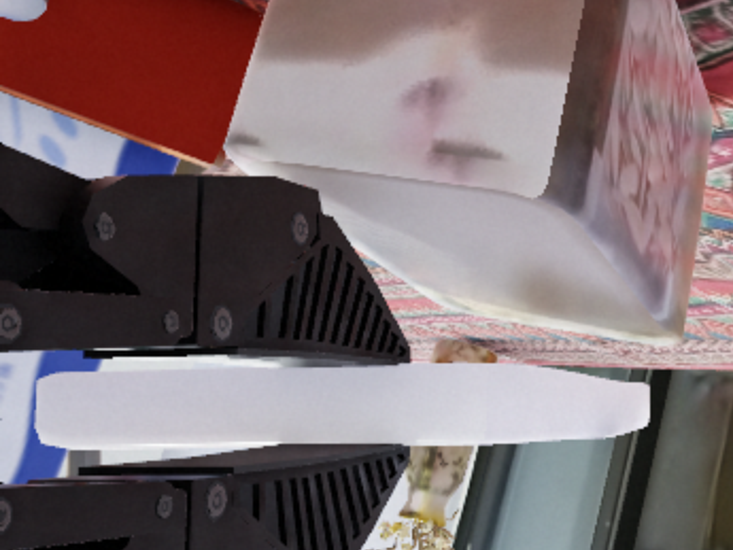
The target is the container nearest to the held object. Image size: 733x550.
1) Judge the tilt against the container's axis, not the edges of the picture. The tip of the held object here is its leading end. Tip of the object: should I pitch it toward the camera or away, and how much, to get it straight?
Away, 5°
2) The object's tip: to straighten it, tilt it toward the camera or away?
Away, by 5°.
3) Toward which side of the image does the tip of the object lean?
Left
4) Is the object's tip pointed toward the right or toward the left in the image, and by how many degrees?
Toward the left, 15°
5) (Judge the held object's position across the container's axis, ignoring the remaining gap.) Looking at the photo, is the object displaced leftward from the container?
Yes
